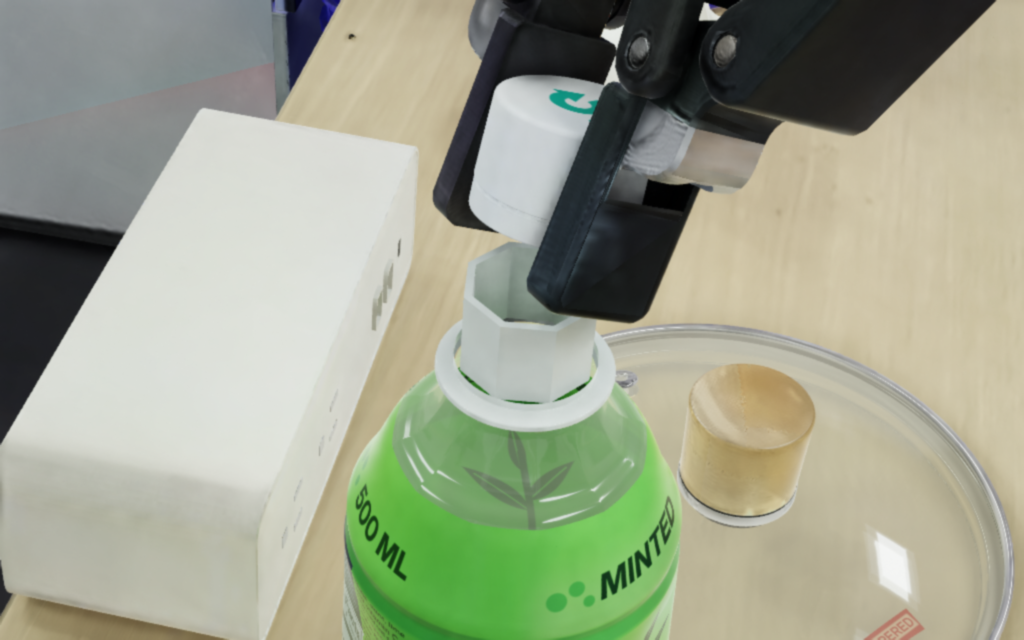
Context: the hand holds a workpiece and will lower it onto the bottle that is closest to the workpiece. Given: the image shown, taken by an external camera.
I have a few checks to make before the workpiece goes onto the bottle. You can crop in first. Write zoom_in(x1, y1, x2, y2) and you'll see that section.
zoom_in(400, 50, 740, 390)
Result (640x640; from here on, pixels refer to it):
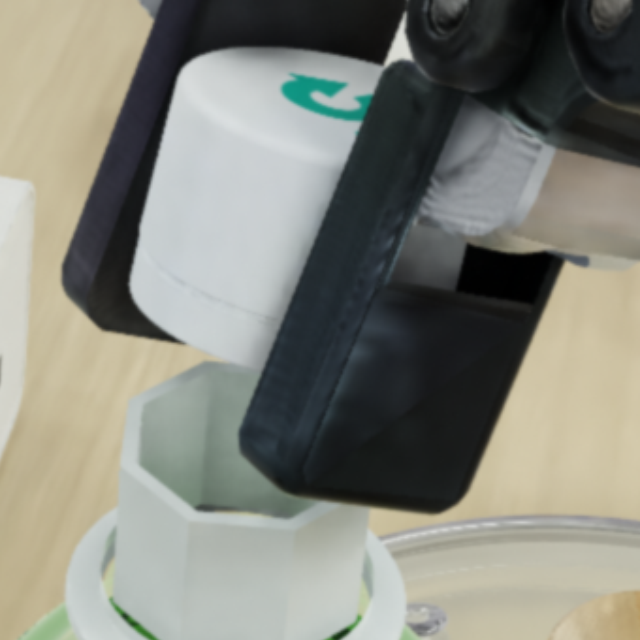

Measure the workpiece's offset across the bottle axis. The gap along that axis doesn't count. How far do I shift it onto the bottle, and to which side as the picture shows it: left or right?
2.8 mm to the left

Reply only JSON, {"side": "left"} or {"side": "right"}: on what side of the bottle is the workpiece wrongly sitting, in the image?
{"side": "right"}

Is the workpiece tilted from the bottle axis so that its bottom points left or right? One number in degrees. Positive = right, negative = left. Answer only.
-8

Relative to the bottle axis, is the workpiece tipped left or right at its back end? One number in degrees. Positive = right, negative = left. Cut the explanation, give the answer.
8

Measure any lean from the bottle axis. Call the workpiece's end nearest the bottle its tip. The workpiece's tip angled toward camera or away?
toward

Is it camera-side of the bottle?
No.

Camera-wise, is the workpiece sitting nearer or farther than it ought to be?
farther
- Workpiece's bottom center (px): (291, 318)
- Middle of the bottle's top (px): (249, 441)
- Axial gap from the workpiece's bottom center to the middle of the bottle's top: 0.0129 m
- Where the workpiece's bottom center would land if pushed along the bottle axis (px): (281, 428)
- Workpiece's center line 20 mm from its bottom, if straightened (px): (308, 134)
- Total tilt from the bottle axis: 18 deg
